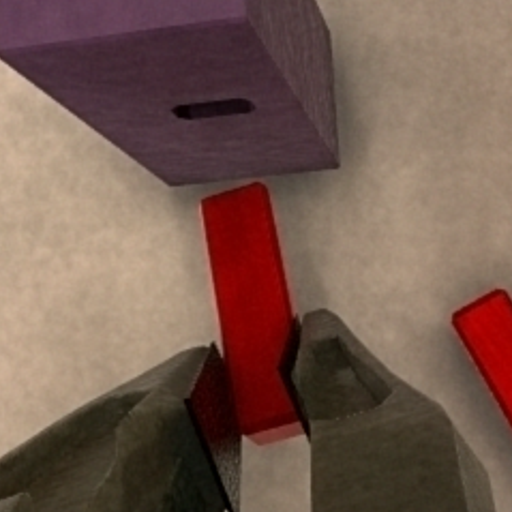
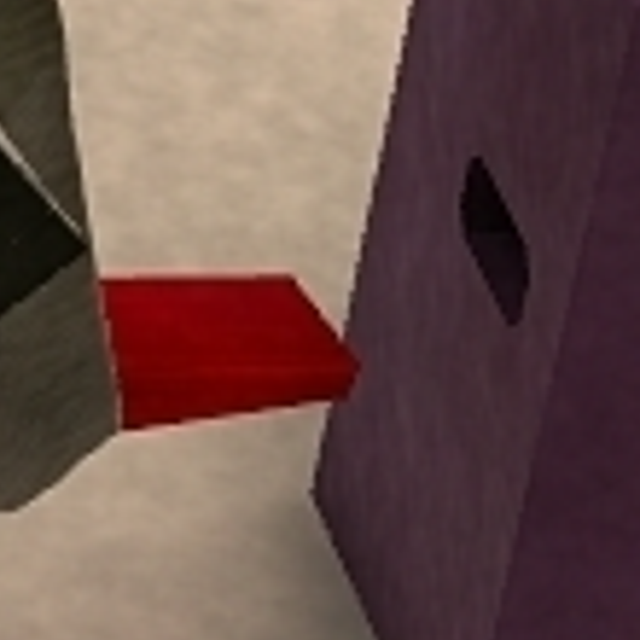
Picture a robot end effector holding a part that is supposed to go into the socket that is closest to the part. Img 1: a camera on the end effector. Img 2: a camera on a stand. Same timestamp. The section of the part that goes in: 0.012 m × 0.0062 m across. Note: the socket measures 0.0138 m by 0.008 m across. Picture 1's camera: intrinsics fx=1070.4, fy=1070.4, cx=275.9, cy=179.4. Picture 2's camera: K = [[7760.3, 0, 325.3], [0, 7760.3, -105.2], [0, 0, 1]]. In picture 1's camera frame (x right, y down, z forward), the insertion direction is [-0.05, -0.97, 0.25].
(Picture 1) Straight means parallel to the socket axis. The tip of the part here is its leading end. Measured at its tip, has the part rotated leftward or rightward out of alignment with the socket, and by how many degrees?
Leftward, 8°
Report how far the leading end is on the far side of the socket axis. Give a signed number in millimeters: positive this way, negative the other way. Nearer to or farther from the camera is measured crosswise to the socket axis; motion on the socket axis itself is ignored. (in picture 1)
7
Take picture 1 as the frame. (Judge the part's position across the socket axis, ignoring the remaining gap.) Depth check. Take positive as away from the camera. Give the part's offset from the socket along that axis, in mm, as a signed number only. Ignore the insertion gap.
+7
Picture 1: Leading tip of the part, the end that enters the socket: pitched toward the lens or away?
Away
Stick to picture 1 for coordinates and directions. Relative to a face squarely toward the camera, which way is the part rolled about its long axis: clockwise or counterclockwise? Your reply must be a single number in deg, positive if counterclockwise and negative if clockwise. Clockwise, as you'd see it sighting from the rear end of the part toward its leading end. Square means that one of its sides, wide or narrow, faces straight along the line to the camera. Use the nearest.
12
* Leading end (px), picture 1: [232, 191]
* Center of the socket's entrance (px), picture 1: [213, 109]
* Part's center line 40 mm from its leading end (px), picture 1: [278, 420]
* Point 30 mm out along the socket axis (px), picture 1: [221, 289]
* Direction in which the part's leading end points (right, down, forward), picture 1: [-0.19, -0.86, 0.46]
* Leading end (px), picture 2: [326, 336]
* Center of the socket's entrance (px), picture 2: [494, 241]
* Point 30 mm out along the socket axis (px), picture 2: [113, 278]
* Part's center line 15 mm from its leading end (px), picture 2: [160, 350]
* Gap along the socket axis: 12 mm
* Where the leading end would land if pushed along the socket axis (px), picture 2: [481, 321]
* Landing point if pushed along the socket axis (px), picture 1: [229, 121]
